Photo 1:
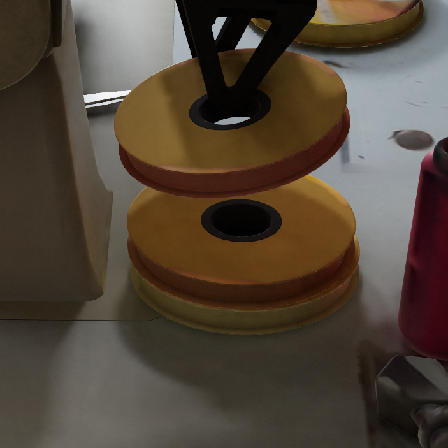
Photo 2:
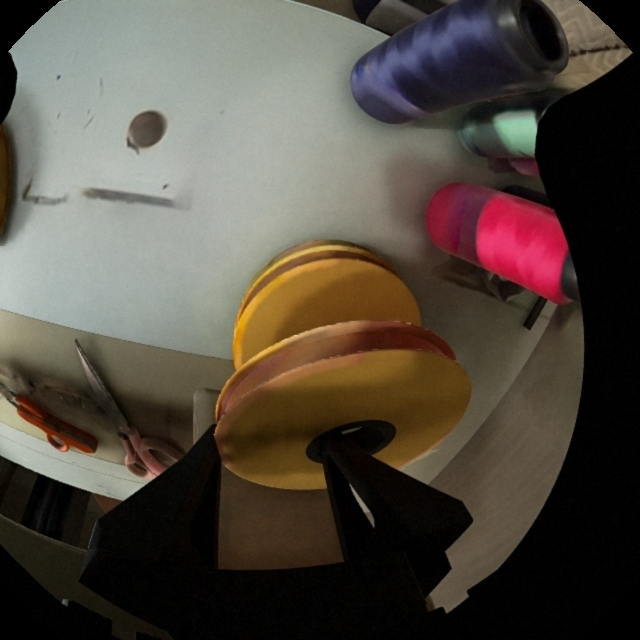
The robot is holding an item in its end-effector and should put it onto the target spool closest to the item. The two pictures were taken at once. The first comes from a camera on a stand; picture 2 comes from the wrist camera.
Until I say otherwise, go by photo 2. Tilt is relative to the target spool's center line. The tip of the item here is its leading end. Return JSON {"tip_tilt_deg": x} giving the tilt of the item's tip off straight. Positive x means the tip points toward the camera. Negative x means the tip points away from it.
{"tip_tilt_deg": 8}
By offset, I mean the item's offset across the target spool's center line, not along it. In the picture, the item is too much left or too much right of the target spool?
Too much left
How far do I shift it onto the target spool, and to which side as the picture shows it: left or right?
6.7 mm to the right
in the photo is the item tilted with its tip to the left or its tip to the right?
right
